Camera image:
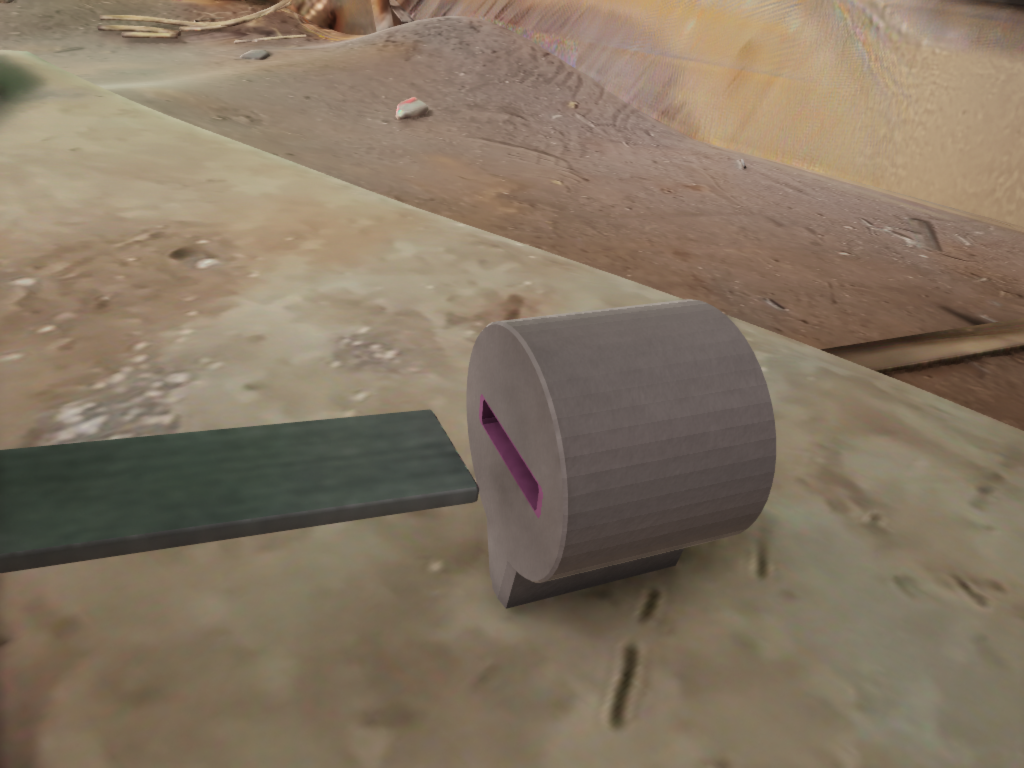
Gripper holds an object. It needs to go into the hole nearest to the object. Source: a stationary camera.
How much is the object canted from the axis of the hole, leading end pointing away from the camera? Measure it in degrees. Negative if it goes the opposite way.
5

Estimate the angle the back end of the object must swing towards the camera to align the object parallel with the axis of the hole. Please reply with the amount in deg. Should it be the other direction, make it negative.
-5

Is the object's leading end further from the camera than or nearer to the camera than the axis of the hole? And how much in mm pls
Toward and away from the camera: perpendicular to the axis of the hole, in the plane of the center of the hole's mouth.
0 mm

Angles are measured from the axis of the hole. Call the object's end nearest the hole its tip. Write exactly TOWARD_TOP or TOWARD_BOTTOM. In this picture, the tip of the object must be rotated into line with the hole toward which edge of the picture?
TOWARD_TOP

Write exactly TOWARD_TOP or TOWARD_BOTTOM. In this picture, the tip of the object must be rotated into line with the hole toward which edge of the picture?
TOWARD_TOP

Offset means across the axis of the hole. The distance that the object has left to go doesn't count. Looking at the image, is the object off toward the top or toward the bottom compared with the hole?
It's off toward the top of the image.

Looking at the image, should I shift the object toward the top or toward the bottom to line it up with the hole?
Shift it toward the bottom of the image.
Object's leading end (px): (454, 452)
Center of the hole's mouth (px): (508, 451)
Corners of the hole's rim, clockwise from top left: (483, 398), (539, 486), (536, 513), (481, 422)
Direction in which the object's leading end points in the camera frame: [0.90, -0.08, 0.42]
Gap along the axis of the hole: 9 mm
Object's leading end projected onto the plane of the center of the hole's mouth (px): (505, 443)
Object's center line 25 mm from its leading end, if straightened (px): (305, 478)
